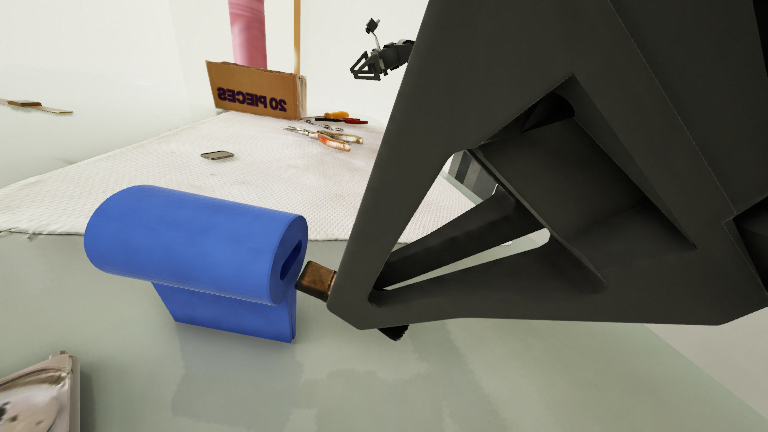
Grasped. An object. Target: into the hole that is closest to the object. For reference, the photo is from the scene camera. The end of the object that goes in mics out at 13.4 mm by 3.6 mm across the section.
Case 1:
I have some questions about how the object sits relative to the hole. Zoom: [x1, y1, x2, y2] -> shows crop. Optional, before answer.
[230, 200, 360, 330]
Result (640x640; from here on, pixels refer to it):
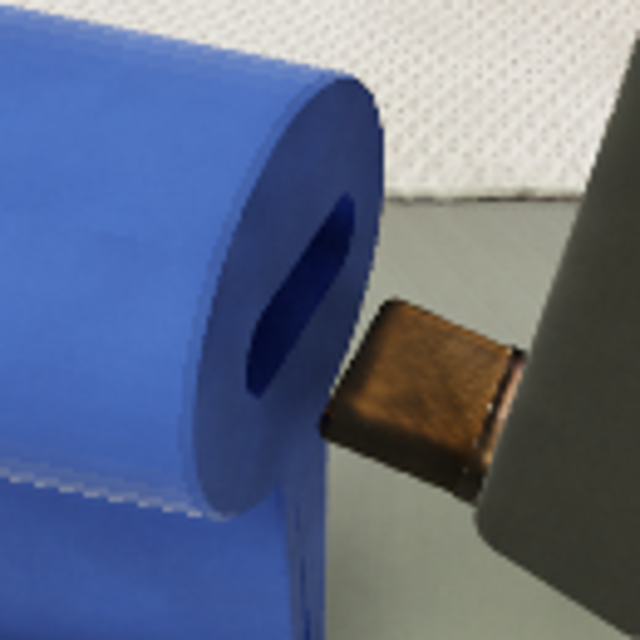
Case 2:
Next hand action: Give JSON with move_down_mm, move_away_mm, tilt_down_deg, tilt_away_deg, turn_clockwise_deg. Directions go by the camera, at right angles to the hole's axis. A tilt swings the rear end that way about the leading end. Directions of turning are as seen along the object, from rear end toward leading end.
{"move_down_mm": -3.8, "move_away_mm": -3.0, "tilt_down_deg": -12, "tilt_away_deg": -14, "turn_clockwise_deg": -3}
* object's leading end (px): x=351, y=359
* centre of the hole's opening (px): x=305, y=288
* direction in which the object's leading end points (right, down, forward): [-0.87, -0.45, -0.18]
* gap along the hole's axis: 3.3 mm
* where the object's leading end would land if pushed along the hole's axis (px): x=302, y=349
